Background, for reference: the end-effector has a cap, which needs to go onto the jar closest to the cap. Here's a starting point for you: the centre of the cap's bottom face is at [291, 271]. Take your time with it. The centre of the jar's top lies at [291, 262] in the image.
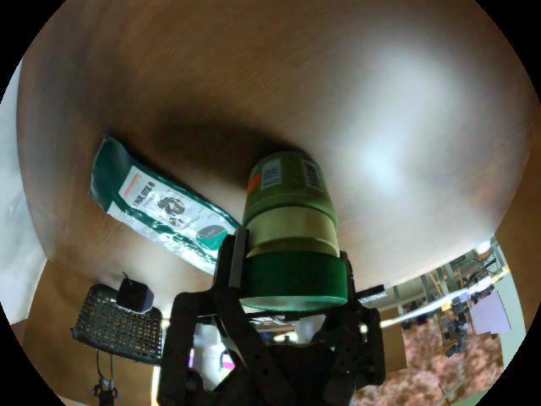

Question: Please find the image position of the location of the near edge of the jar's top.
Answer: [290, 236]
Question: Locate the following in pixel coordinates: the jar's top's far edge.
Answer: [292, 279]
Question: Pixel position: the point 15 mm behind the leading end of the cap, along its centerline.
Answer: [291, 294]
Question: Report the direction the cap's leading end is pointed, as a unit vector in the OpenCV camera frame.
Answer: [0.05, -0.79, 0.61]
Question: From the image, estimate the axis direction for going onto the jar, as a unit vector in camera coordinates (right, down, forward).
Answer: [0.01, -0.73, 0.68]
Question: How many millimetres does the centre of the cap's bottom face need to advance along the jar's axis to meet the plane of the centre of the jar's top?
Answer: 4.5 mm
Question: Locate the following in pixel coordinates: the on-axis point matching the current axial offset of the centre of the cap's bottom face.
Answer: [292, 268]
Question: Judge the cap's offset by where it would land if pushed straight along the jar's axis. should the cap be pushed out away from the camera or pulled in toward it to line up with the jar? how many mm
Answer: pulled in toward the camera, 4.1 mm
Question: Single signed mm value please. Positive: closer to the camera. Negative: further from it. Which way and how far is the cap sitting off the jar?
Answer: -4.1
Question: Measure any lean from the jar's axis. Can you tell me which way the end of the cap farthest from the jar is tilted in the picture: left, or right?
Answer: Left
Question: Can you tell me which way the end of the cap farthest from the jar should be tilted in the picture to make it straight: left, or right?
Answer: Right
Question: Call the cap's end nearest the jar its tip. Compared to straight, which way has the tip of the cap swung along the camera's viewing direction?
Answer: Toward the camera
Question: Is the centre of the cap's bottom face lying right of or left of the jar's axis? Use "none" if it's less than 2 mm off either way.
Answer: none
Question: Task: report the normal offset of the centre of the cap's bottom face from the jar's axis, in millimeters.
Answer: 4.1
